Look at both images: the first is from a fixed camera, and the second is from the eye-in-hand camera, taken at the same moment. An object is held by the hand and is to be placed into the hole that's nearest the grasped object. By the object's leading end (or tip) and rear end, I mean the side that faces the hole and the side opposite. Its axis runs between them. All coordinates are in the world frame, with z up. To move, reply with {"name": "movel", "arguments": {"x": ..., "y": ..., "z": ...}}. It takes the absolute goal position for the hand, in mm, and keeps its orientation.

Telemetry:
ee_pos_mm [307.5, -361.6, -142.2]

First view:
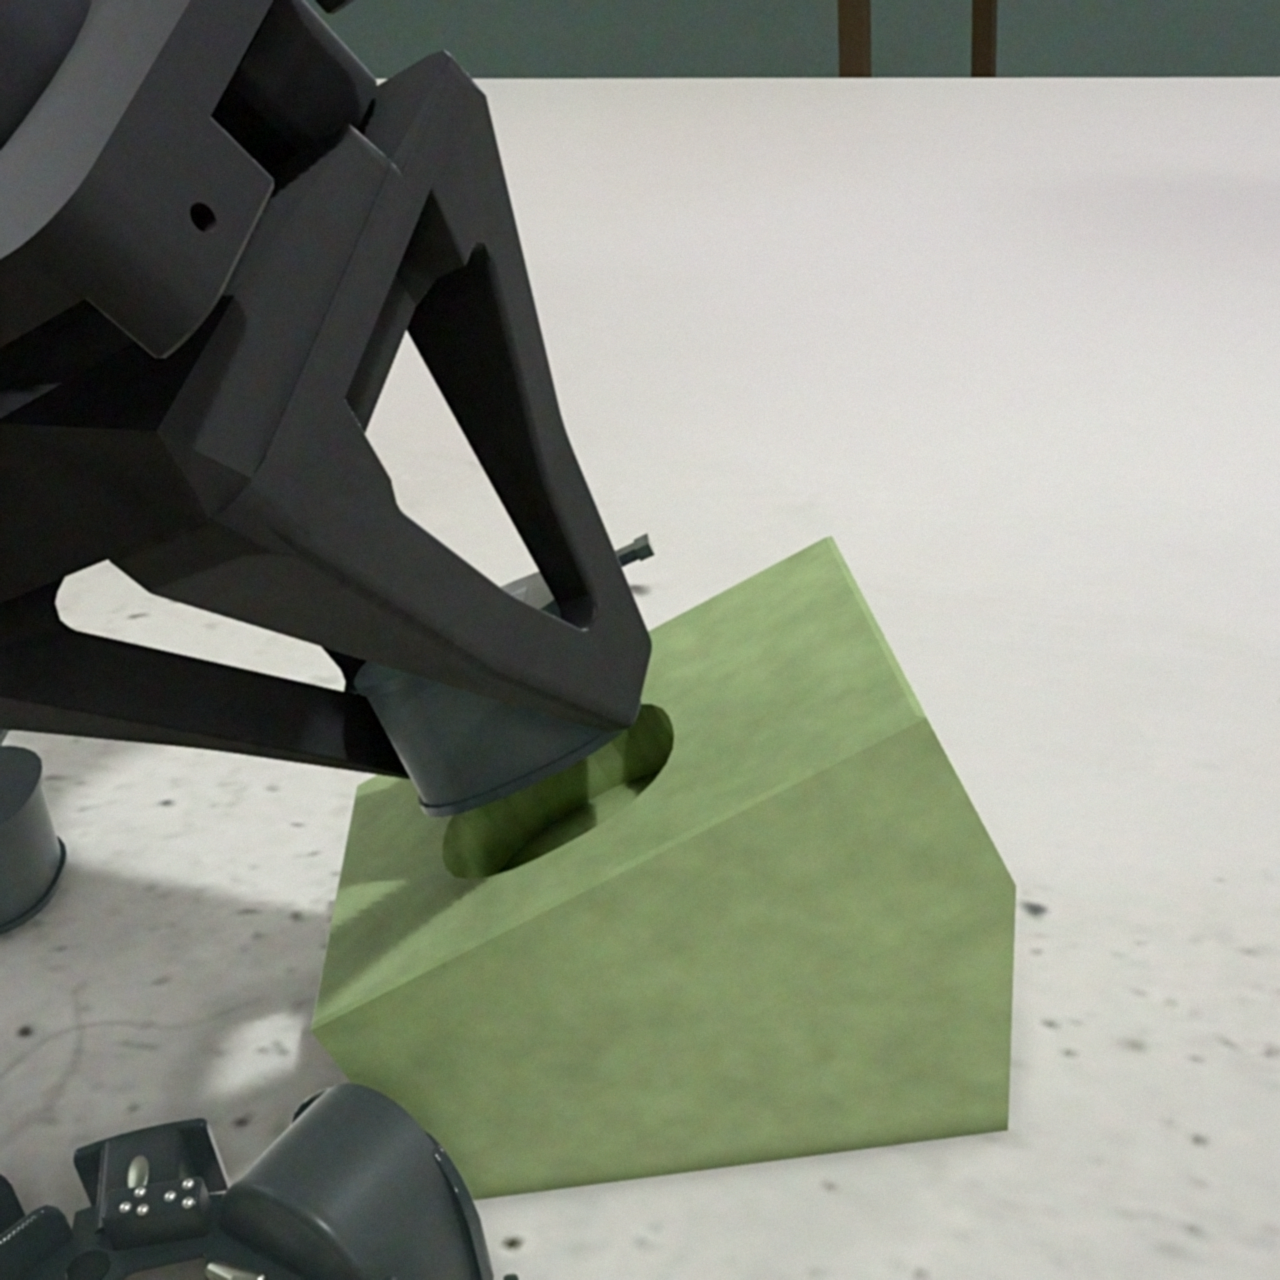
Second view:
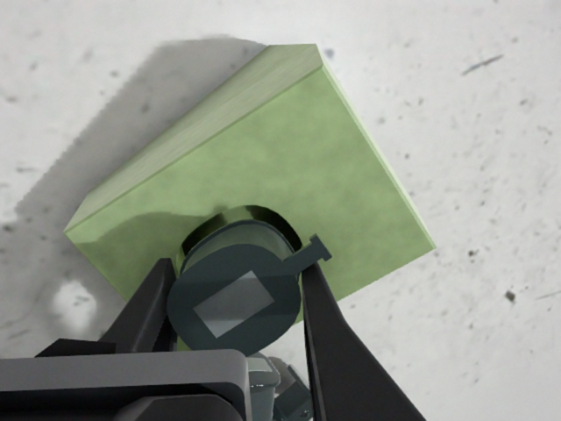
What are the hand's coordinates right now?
[307.5, -361.6, -142.2]
